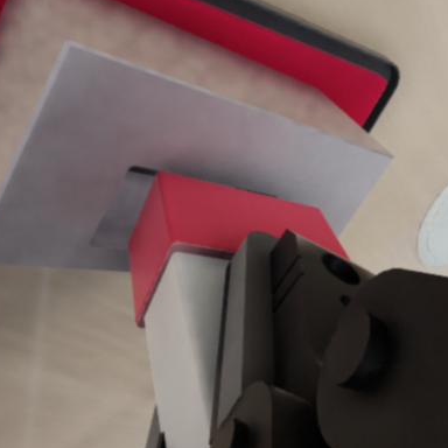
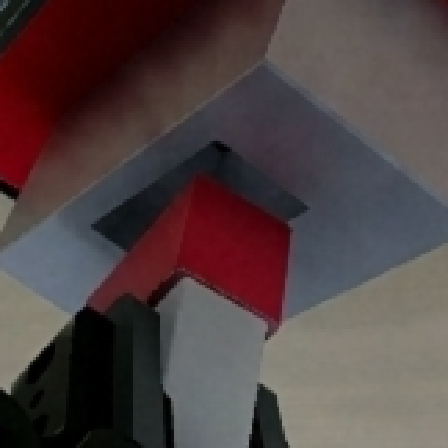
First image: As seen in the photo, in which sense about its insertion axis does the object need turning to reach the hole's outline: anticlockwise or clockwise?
clockwise

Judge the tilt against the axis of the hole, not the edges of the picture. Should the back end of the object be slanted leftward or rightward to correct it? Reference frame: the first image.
It should be slanted rightward.

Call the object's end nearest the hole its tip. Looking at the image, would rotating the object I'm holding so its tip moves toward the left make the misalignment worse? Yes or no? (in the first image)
No

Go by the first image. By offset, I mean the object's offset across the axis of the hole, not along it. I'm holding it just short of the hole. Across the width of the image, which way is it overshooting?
To the right.

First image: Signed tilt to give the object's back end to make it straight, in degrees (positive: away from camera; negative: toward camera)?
+11°

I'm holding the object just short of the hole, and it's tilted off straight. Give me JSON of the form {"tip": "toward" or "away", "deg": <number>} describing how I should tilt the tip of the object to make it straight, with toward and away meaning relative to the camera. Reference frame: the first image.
{"tip": "toward", "deg": 11}
